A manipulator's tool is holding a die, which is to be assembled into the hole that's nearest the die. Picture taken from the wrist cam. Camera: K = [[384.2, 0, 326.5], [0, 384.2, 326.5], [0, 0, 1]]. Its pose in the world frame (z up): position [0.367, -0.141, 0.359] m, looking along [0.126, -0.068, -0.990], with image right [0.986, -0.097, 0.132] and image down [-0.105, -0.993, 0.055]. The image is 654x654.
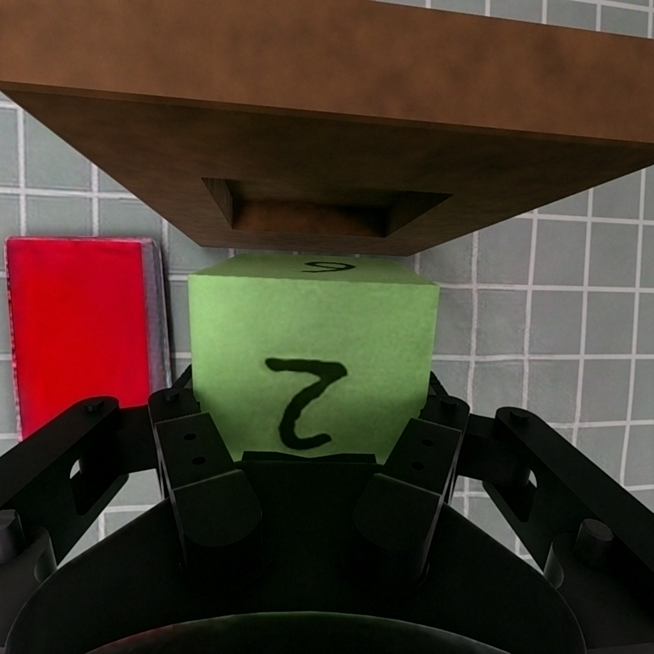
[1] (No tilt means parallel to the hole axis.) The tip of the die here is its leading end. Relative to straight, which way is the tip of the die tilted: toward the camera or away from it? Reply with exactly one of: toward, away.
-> toward
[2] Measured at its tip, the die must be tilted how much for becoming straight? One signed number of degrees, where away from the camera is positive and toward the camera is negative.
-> +13°
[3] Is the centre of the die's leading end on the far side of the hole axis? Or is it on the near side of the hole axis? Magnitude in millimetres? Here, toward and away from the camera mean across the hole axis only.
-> near side, 4 mm
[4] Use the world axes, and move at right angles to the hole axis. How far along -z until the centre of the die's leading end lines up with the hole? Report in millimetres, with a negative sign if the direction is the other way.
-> 4
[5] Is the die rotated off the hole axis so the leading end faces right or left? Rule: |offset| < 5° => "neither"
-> neither
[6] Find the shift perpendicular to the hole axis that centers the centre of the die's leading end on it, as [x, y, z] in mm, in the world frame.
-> [1.0, -0.1, -3.9]
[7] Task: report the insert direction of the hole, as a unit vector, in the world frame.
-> [0.13, 0.99, 0.00]
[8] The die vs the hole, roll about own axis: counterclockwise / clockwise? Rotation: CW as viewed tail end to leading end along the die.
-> counterclockwise
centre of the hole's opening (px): (318, 215)
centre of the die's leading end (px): (315, 264)
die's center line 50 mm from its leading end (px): (311, 388)
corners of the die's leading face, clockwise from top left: (186, 274), (238, 251), (393, 258), (441, 284)
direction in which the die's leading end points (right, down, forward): [0.04, -0.96, -0.27]
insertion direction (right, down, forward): [0.03, -1.00, -0.05]
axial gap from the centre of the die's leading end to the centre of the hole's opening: 19 mm
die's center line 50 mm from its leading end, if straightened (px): (312, 398)
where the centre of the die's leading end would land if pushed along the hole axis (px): (317, 212)
